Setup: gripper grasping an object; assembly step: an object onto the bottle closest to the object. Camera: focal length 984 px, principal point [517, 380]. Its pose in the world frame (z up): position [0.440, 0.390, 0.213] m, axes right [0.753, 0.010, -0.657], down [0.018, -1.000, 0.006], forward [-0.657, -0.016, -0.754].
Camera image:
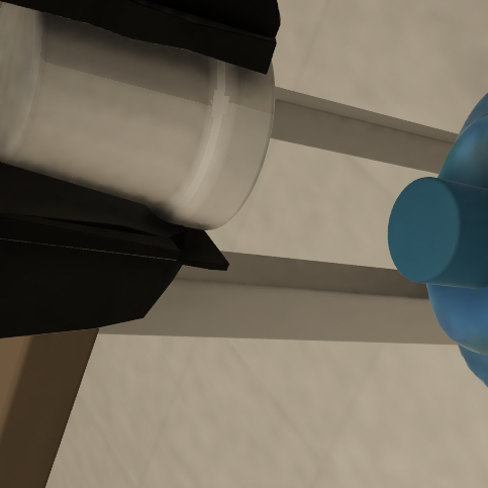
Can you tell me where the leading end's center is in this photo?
[224, 127]
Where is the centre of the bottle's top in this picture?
[420, 229]
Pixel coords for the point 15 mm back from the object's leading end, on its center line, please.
[96, 93]
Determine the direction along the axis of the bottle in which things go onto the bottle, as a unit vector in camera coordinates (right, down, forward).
[0.66, -0.01, 0.75]
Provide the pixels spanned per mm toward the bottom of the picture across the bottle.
6.9
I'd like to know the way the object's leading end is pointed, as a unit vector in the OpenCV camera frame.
[0.73, 0.07, 0.68]
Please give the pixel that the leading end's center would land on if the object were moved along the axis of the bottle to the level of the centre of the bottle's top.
[424, 170]
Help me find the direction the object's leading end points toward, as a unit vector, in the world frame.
[0.10, -0.08, -0.99]
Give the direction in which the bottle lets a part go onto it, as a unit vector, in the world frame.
[0.00, 0.00, -1.00]
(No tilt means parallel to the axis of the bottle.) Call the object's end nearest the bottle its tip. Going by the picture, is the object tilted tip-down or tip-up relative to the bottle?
tip-down
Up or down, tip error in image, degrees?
Down 3°
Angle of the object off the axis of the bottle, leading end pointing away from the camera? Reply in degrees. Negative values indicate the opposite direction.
-7
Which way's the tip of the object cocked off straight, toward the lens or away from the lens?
Toward
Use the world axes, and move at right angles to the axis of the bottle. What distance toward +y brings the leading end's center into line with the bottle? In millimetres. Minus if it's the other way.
-8.5
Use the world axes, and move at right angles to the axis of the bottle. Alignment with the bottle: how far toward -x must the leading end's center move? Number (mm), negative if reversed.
0.7
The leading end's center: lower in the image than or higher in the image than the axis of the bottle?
Higher
